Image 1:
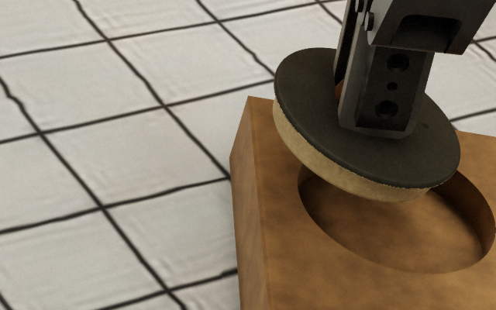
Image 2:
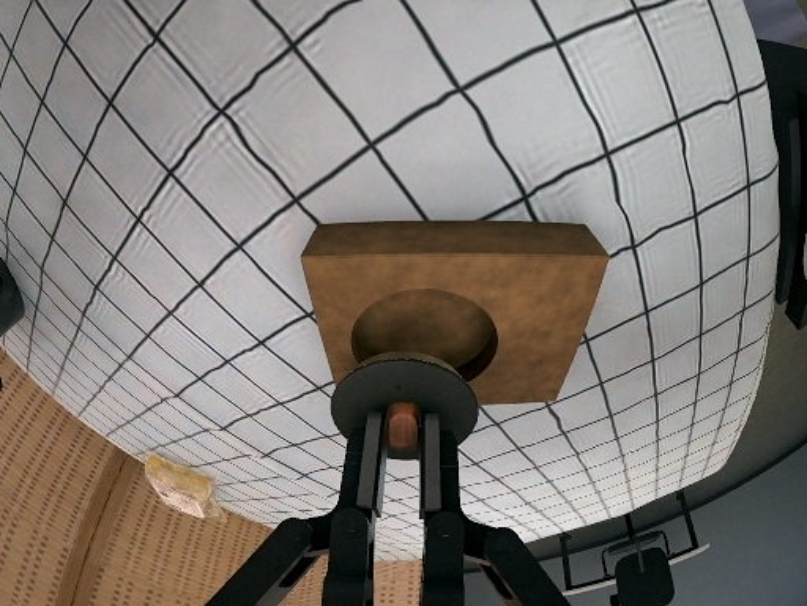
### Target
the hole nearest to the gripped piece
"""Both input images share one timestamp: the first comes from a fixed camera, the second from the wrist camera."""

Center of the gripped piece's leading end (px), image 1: (353, 141)
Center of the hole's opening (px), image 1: (397, 202)
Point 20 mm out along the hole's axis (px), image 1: (417, 151)
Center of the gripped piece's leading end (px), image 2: (405, 398)
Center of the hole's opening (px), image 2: (424, 348)
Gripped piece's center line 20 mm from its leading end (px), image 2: (403, 435)
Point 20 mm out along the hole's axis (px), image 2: (423, 386)
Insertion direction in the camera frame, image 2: [0.05, -0.63, 0.77]
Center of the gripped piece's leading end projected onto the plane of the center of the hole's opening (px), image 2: (406, 374)
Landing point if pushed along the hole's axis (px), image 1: (340, 177)
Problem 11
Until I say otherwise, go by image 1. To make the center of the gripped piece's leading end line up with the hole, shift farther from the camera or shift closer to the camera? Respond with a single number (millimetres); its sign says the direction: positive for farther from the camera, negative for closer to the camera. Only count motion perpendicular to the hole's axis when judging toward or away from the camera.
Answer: -2.2
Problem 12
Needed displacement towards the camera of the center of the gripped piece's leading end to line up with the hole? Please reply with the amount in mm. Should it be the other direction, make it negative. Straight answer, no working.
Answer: 2.2
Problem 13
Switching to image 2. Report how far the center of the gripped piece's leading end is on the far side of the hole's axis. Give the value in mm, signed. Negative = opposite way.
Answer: 17.2
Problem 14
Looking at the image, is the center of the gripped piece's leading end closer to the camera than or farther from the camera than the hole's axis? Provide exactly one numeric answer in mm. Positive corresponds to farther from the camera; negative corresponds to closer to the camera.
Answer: 17.2
